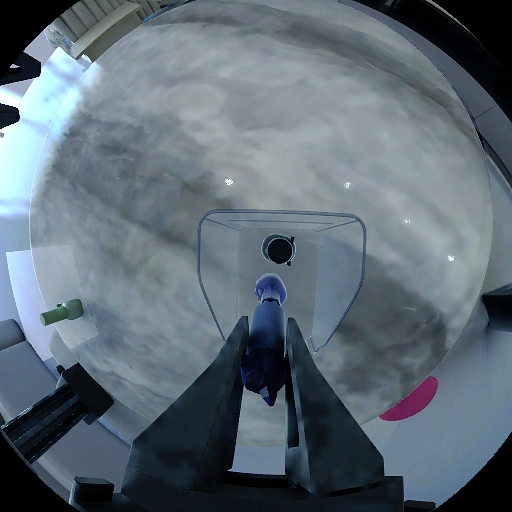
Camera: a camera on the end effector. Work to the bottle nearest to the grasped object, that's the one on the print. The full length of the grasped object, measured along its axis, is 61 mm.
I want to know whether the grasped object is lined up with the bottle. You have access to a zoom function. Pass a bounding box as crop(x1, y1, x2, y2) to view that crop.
crop(230, 270, 340, 380)
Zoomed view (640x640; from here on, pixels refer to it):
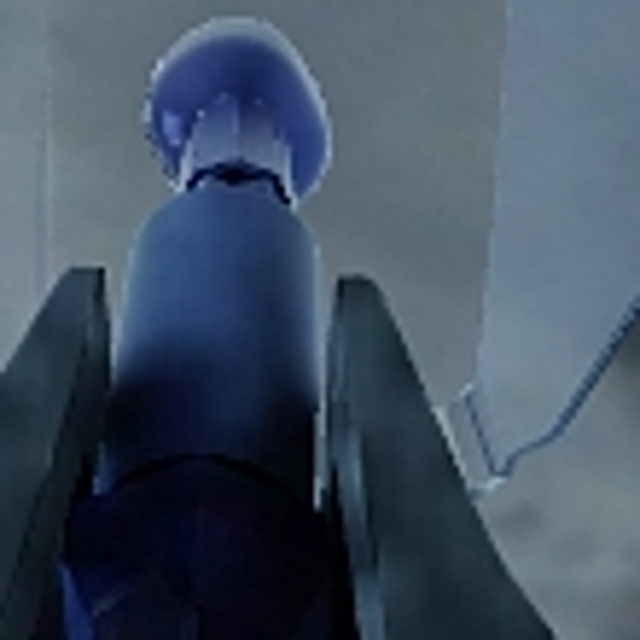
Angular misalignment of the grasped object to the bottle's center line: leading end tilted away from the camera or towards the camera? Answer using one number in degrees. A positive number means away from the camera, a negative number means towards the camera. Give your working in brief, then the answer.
If it were straight, the grasped object would be seen about 20° from end-on
It's seen about 34° from end-on
Its back end leans 34 - 20 = 14° away from the camera, so its leading end points towards the camera
Answer: -14
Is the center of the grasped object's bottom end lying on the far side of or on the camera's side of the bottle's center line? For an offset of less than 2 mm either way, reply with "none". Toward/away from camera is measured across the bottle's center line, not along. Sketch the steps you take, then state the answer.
Leading end at x=225, y=265, bottle at x=234, y=216
Gap along the axis ≈ 27.9 mm
Pushed straight on, it lands at x=232, y=194
Its miss has a component of 21.8 px towards the camera
Scale that way ≈ 7.33 px/mm
Offset = 21.8 / 7.33 = 3.0 mm
Answer: Camera's side
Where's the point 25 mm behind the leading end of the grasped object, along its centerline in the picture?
x=213, y=414
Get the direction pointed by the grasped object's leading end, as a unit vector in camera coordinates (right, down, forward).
[0.10, -0.30, 0.95]
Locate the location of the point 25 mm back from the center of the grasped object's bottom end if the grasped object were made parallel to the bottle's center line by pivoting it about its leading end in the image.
x=216, y=357
